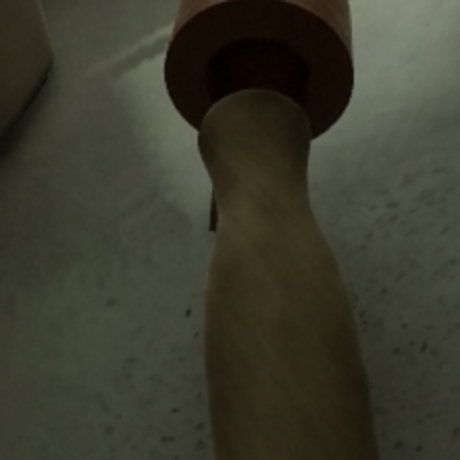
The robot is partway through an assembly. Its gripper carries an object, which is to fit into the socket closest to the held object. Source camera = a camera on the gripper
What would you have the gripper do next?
Swing the object's tail end 8° to the left and 3° further from the camera, pivoting on its leading end. Move the object 2.4 mm nearer to the camera. Then guide it straight in.

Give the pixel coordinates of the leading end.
x=253, y=127

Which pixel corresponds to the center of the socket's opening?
x=258, y=83

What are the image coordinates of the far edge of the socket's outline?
x=253, y=124

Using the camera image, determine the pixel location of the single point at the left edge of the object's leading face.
x=202, y=127

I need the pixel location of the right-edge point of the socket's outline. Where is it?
x=311, y=89

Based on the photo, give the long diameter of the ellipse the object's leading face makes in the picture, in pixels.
101 px

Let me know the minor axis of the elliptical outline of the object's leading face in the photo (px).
78 px

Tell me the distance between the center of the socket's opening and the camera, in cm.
24.4 cm

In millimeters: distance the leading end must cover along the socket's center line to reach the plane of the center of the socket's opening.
21.4 mm

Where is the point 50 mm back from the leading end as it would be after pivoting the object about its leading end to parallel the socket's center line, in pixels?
x=241, y=241

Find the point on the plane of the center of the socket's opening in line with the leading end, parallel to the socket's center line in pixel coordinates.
x=257, y=88
